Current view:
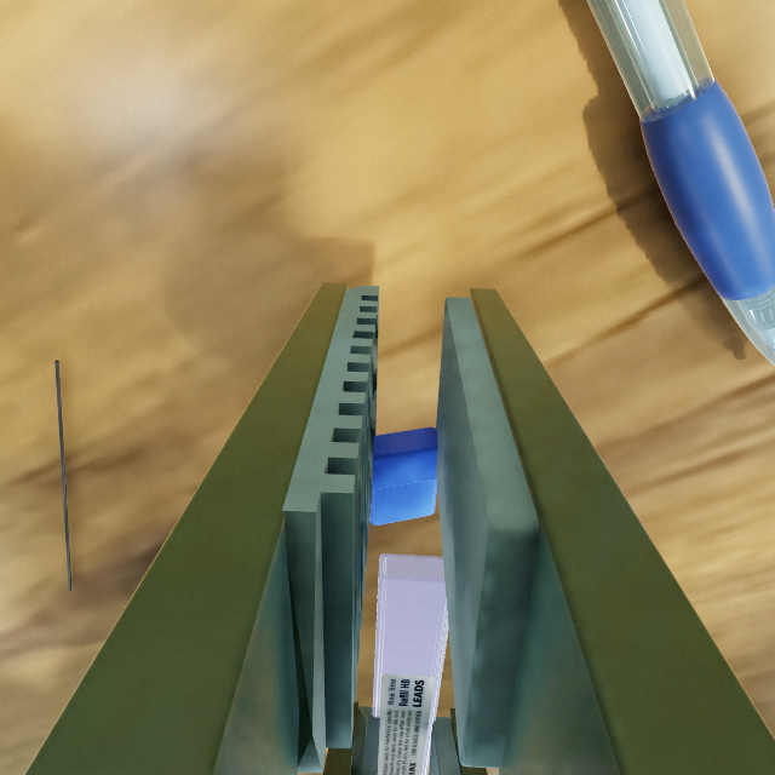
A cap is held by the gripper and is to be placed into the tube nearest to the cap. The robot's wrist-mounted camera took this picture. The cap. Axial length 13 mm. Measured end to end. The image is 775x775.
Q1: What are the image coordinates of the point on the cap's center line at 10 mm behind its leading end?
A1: (403, 457)
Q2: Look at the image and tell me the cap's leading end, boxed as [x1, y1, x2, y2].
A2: [365, 499, 435, 527]
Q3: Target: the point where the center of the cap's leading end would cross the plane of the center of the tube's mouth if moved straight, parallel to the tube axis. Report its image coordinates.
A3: (398, 541)
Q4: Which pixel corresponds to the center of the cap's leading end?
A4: (400, 513)
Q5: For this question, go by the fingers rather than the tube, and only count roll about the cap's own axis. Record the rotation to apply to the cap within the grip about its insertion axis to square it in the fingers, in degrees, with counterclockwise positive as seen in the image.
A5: -18°
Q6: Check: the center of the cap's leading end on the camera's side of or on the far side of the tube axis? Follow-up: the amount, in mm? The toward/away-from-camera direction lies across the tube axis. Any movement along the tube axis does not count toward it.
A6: far side, 4.6 mm
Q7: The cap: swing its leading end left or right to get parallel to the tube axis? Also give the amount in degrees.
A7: left, 1°
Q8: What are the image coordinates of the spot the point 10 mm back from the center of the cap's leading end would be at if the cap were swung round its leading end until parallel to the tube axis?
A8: (404, 457)
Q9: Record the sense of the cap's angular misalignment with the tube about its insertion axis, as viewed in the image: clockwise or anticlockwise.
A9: anticlockwise
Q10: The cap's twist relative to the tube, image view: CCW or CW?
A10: CCW
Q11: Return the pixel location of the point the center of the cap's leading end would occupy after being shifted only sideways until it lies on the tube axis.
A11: (419, 538)
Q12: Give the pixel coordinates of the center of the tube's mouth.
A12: (417, 567)
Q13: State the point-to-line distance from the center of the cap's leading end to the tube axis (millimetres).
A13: 5.4 mm
